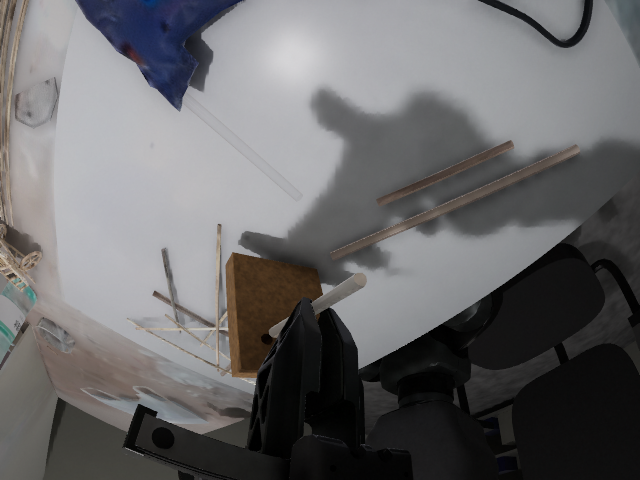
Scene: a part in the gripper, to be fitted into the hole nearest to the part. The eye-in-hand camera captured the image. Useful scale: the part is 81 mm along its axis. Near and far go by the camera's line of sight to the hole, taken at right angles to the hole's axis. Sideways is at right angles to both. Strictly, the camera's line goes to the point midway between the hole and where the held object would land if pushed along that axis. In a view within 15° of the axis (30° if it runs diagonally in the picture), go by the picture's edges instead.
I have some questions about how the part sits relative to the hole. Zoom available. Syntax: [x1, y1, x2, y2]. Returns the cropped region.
[210, 270, 310, 370]
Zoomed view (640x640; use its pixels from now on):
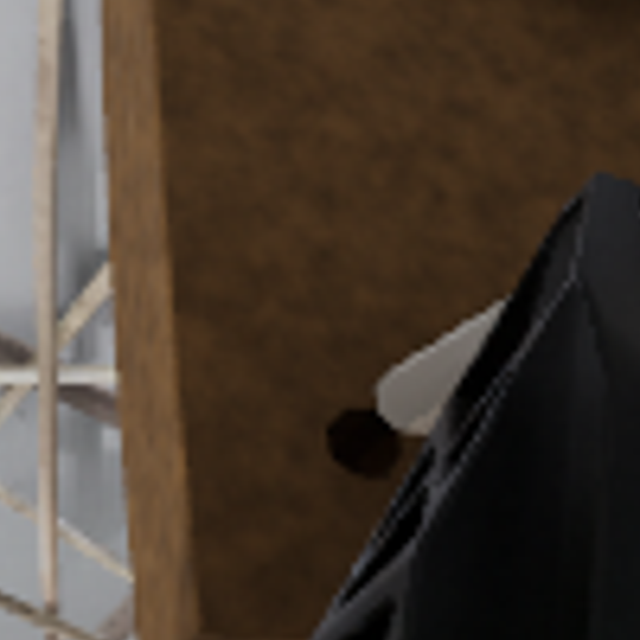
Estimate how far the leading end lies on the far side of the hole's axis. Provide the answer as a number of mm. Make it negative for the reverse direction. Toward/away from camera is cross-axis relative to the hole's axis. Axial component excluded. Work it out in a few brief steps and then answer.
Leading end at (409, 399), hole at (365, 442)
Gap along the axis ≈ 17.5 mm
Pushed straight in, it lands at (335, 471)
Its miss has a component of 41.6 px to the near side
Scale that way ≈ 8.3 px/mm
Offset = 41.6 / 8.3 = 5.0 mm
So: -5.0
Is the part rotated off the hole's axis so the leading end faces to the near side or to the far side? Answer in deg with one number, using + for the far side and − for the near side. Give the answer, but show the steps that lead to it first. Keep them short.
If it were straight, the part would be seen about 36° from end-on
It's seen about 28° from end-on
Its tail end leans 36 - 28 = 8° to the near side, so its leading end points to the far side
So: +8
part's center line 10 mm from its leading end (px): (456, 372)
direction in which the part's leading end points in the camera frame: [-0.53, 0.47, 0.71]
